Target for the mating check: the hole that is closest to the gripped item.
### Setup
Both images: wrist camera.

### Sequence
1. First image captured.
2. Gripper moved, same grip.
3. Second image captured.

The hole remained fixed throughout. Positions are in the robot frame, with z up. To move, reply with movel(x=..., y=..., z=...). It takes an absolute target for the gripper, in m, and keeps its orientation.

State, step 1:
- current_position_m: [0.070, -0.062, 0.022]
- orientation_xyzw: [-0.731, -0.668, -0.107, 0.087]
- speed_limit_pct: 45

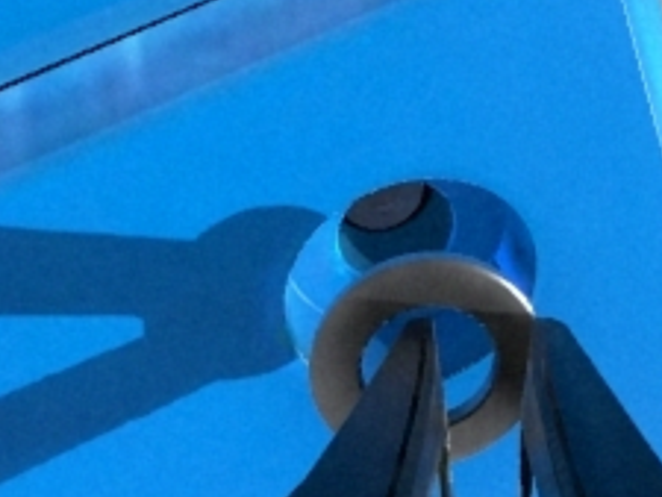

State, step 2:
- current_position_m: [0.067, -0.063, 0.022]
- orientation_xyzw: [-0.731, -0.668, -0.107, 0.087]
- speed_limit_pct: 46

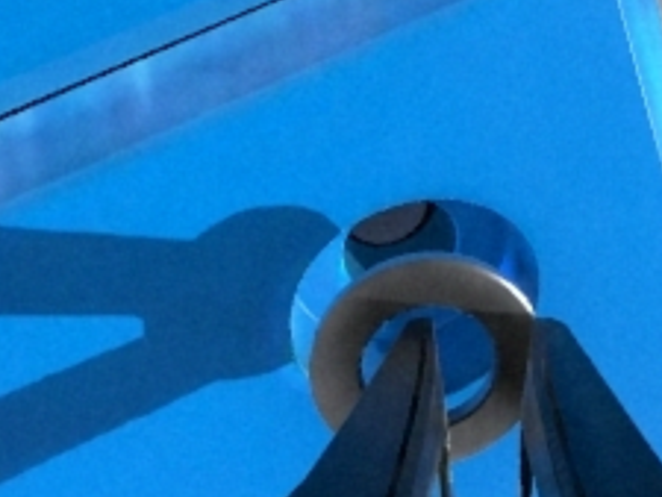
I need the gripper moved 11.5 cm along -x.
movel(x=-0.048, y=-0.063, z=0.022)
